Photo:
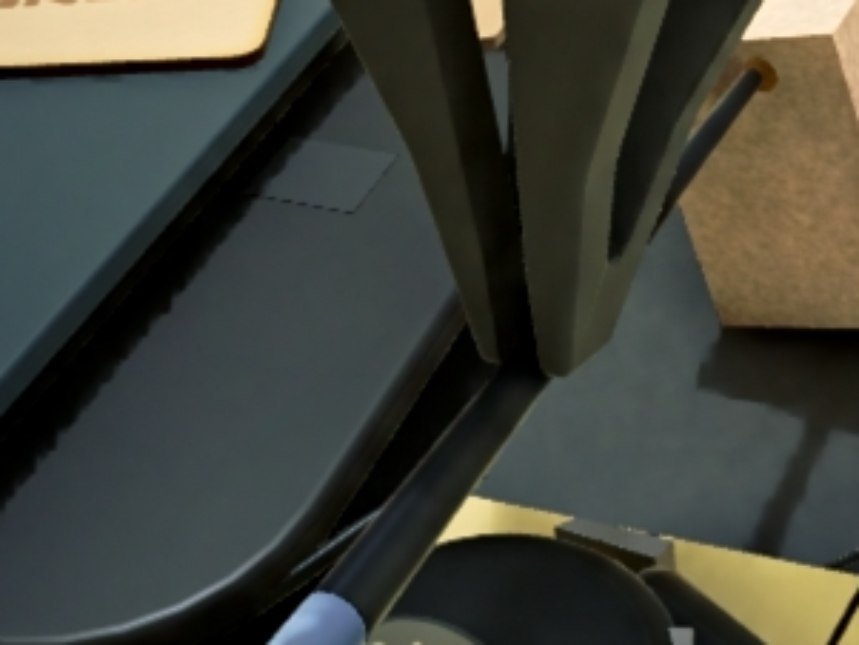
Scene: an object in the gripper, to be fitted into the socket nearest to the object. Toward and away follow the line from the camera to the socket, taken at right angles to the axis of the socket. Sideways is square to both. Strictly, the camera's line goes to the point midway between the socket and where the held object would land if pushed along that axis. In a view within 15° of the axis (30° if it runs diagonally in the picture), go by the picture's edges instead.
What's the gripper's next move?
Tilt the object's rear end 4° further from the camera, pivoting on its leading end. Then guide it straight in.
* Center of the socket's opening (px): (759, 75)
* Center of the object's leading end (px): (752, 78)
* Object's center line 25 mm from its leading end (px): (690, 156)
